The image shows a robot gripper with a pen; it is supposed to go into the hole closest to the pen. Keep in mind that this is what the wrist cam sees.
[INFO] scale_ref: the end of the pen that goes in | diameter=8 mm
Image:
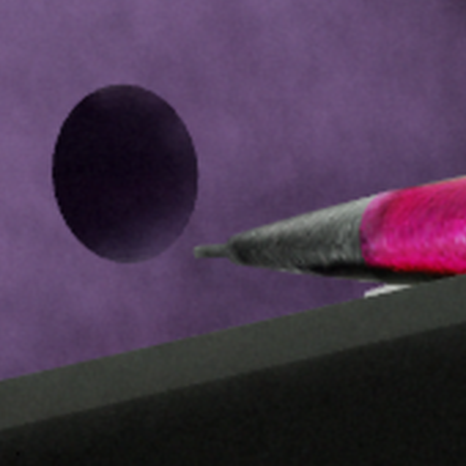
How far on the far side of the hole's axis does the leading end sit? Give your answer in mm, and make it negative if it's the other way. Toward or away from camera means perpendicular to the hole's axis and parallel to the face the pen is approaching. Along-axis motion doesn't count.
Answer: 5.6
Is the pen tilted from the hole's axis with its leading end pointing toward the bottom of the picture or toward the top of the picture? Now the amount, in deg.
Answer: 1 degree down
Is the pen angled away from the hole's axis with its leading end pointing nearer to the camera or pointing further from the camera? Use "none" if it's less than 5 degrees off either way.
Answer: none
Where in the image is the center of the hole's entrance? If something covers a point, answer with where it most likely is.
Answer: [127, 173]
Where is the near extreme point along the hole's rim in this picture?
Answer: [52, 176]
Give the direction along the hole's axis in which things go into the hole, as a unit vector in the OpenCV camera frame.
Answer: [-0.59, 0.07, 0.81]
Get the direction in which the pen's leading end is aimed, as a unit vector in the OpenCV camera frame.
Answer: [-0.60, 0.10, 0.79]
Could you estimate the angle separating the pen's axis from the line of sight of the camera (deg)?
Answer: 39
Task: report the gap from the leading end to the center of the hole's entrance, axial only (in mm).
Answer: 0.8
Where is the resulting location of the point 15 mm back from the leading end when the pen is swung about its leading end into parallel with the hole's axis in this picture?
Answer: [329, 248]
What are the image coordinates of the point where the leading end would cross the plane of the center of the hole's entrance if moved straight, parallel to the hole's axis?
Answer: [191, 252]
